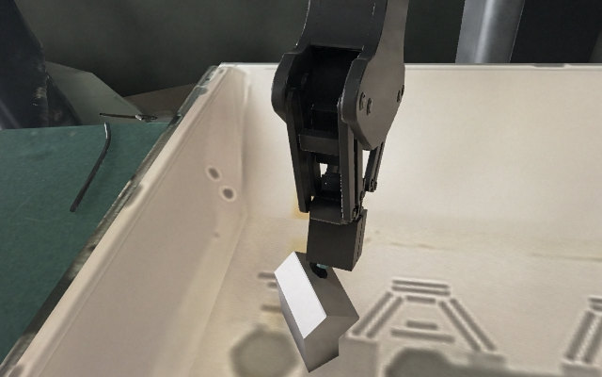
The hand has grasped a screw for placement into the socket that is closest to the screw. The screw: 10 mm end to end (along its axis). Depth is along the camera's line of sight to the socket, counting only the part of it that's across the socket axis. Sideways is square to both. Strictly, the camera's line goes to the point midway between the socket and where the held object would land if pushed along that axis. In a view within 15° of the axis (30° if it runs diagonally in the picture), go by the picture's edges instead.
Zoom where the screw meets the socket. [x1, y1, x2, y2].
[280, 230, 380, 330]
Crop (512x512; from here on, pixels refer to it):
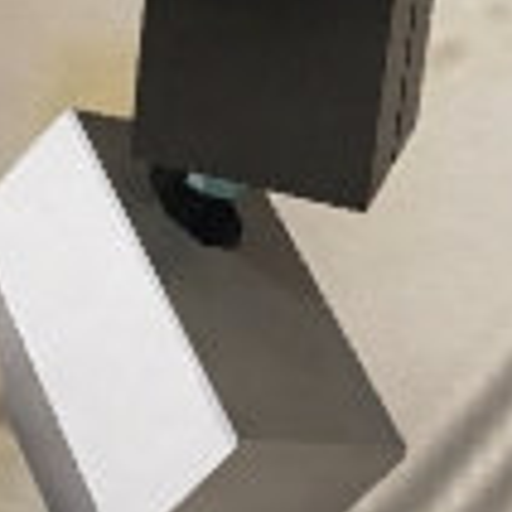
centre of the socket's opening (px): (196, 202)
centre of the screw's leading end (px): (215, 188)
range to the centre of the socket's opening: 17.6 cm
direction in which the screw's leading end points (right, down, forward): [-0.19, 0.95, 0.24]
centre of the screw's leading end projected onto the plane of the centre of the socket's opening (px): (198, 206)
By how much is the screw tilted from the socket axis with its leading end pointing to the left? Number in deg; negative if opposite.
-28
